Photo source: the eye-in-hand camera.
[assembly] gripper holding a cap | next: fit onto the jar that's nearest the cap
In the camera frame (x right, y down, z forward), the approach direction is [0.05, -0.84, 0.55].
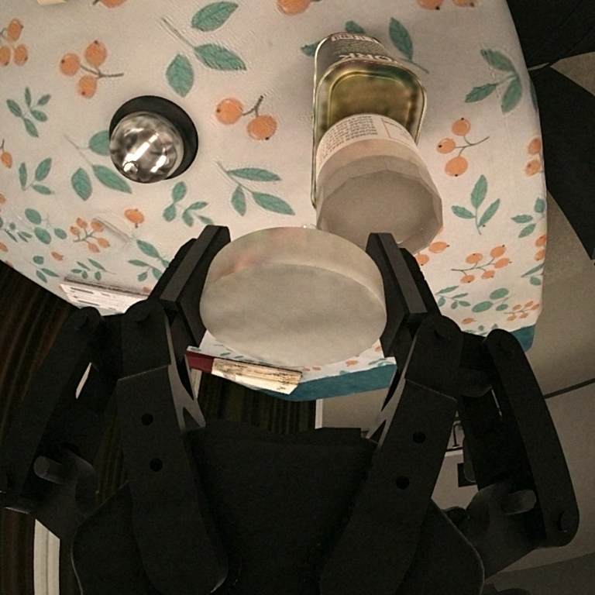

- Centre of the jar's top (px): [381, 224]
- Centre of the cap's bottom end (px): [294, 294]
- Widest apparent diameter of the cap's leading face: 175 px
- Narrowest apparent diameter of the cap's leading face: 111 px
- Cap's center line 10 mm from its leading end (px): [292, 321]
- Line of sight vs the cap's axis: 53°
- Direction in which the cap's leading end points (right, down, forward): [0.06, -0.80, 0.60]
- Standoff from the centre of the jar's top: 30.6 mm
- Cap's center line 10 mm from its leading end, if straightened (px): [292, 322]
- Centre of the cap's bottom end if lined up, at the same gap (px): [393, 292]
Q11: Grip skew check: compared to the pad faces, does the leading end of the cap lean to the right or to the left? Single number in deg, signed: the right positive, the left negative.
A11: 0
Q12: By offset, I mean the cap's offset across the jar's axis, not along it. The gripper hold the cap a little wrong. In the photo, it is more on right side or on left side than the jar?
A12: Left side
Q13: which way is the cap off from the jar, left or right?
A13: left
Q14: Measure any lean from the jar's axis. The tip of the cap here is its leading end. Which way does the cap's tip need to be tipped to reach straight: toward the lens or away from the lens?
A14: Toward the lens, by 4°.
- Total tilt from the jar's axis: 4°
